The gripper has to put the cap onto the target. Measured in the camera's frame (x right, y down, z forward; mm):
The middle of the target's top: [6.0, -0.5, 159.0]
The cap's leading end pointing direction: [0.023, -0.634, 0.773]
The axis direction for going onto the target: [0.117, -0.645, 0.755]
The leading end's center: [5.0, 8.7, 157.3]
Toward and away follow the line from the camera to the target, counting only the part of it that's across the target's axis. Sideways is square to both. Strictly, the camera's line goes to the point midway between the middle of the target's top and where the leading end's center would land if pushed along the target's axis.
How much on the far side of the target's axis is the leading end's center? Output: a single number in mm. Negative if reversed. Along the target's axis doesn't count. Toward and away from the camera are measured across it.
6
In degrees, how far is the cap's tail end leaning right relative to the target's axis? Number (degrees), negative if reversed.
5
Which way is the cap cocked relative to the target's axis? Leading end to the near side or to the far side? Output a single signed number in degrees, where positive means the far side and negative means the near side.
2
